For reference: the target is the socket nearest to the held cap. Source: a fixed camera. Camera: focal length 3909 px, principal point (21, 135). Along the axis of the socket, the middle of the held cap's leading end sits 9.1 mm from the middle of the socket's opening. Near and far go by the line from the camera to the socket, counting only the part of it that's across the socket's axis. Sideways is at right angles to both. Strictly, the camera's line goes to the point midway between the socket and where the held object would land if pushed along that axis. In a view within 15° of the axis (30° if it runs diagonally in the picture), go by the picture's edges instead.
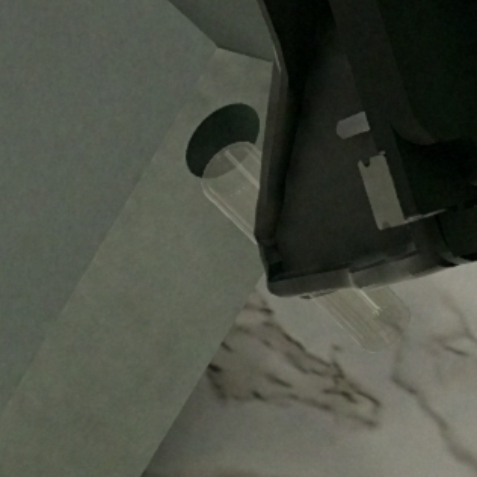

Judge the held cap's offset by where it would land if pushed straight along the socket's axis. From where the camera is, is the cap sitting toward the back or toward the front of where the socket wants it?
front
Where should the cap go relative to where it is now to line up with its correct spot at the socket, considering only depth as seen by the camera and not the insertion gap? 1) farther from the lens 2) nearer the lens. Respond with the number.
1
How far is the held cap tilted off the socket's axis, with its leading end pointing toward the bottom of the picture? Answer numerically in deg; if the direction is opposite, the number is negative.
-1
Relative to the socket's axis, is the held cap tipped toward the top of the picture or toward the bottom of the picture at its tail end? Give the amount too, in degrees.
down, 1 deg
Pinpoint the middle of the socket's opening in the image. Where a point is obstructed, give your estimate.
(222, 141)
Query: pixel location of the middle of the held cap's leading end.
(230, 169)
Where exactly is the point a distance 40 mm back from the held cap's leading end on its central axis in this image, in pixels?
(383, 324)
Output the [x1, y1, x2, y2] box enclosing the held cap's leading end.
[200, 141, 258, 198]
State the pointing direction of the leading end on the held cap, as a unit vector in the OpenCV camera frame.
[-0.52, -0.55, 0.65]
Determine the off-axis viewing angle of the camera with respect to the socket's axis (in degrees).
51 deg
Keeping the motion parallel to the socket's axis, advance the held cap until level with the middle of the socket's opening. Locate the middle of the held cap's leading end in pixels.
(196, 138)
